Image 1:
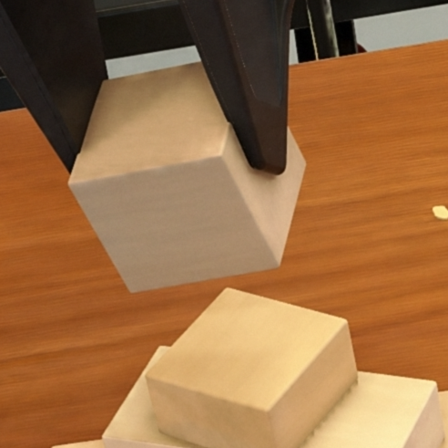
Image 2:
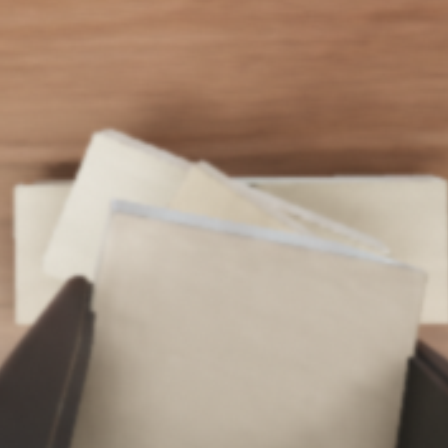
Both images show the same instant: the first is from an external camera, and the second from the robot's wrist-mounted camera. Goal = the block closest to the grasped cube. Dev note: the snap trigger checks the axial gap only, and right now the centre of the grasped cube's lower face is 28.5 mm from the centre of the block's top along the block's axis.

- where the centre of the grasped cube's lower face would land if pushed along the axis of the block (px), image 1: [246, 348]
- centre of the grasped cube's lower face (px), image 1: [219, 228]
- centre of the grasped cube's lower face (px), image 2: [203, 332]

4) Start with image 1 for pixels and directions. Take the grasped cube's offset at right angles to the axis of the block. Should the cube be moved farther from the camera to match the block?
Yes

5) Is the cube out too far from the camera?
No
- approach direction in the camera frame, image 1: [0.13, 0.78, 0.62]
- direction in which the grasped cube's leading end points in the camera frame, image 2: [-0.16, 0.08, 0.98]

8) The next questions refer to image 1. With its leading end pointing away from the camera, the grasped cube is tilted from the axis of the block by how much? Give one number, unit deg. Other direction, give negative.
+1

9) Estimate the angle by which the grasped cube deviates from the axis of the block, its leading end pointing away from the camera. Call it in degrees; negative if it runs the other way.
+1
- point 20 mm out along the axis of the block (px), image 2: [208, 318]
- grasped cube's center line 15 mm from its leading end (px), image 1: [188, 169]
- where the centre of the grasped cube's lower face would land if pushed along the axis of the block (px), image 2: [217, 281]
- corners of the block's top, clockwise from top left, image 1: [225, 284], [349, 317], [267, 411], [141, 374]
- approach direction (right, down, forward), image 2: [0.06, 0.03, 1.00]
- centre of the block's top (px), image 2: [218, 285]

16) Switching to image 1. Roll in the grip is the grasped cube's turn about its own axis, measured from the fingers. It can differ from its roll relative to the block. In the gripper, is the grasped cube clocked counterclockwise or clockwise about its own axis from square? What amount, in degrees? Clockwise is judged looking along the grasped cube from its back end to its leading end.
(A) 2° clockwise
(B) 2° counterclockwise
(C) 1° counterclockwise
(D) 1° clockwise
A
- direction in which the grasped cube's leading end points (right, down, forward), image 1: [0.34, 0.69, 0.63]

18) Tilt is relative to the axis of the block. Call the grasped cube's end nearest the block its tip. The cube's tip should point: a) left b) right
a

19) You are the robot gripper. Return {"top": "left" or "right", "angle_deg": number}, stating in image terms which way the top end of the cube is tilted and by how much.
{"top": "left", "angle_deg": 13}
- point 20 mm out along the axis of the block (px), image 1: [227, 263]
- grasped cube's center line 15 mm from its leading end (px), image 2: [221, 364]

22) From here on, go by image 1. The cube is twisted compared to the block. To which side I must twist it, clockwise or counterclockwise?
Clockwise

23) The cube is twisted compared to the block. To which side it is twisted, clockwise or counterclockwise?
Counterclockwise
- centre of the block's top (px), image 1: [246, 346]

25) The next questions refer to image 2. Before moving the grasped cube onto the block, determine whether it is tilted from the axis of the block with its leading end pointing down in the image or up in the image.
down

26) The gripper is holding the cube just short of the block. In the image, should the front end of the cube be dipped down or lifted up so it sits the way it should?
up
